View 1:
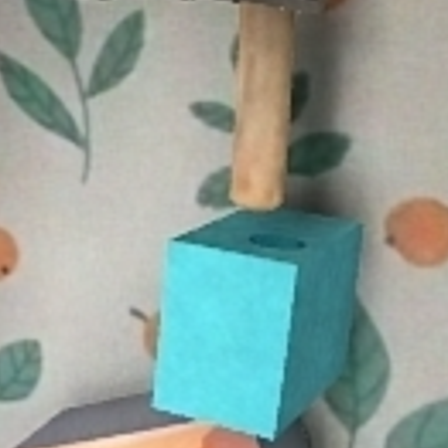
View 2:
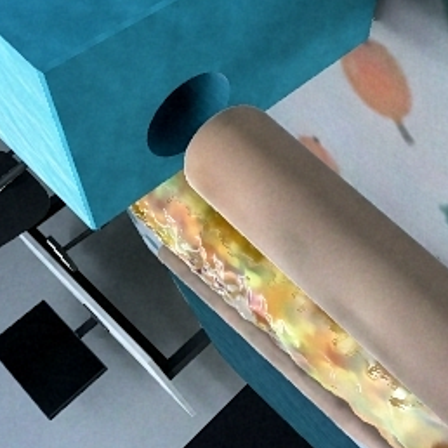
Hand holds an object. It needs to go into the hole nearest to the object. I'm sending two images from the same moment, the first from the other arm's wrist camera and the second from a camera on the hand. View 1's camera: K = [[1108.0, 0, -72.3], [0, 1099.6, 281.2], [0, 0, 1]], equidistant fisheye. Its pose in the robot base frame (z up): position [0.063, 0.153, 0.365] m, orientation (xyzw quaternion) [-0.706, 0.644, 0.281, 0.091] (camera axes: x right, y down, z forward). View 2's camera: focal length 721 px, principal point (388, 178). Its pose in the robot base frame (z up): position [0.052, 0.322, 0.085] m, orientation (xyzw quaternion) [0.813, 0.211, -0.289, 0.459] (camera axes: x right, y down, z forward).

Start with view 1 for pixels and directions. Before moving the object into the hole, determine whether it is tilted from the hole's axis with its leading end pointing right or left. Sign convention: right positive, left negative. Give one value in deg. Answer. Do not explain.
+1.3
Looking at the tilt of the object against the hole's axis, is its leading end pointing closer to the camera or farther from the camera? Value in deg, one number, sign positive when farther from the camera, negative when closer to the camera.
+0.4
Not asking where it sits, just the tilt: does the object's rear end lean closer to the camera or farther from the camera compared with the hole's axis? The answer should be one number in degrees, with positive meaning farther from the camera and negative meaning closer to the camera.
-0.4
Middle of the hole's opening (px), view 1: (277, 242)
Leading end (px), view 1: (256, 210)
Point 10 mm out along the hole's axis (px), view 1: (281, 209)
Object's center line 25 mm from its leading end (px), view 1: (261, 126)
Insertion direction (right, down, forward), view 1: [-0.02, 0.96, 0.29]
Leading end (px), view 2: (211, 133)
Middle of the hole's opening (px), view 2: (190, 115)
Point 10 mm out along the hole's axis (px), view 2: (231, 151)
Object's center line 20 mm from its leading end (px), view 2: (302, 215)
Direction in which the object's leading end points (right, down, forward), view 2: [-0.74, -0.61, 0.29]
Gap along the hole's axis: 9.0 mm
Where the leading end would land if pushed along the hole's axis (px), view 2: (172, 99)
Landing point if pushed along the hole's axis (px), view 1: (253, 240)
